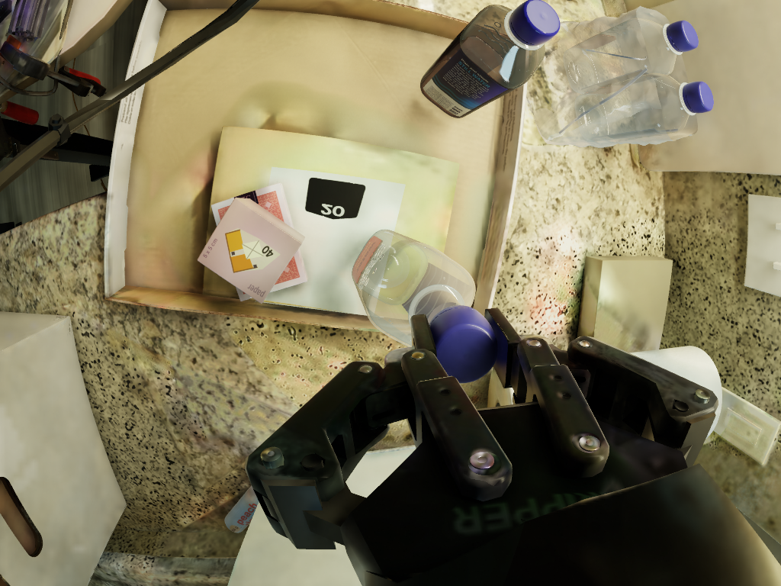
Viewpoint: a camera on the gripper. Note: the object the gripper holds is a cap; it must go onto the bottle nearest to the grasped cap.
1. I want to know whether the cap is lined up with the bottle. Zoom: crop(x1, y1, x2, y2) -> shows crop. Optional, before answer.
crop(390, 260, 520, 390)
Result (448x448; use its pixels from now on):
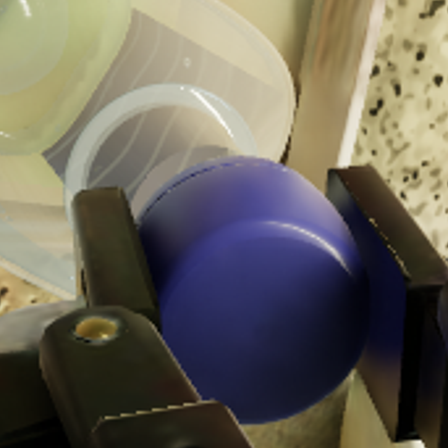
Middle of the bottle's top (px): [201, 221]
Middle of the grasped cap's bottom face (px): [230, 253]
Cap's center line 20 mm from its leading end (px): [259, 324]
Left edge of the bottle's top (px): [126, 226]
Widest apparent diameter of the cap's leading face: 215 px
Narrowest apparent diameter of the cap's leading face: 190 px
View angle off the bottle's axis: 27°
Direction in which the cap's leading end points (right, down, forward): [-0.01, -0.33, 0.95]
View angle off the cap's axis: 28°
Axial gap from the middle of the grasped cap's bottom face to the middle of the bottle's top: 16.3 mm
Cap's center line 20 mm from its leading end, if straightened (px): [287, 310]
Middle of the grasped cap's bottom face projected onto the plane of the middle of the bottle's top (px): [191, 215]
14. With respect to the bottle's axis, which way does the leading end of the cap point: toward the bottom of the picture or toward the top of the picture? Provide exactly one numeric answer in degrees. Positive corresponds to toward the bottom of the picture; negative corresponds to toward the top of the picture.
-5
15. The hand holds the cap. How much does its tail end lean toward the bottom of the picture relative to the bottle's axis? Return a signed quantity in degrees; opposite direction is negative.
5
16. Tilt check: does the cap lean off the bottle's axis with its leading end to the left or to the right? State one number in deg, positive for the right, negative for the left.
10
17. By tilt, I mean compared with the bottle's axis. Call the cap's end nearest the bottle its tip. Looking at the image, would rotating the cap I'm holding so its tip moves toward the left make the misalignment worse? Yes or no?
No
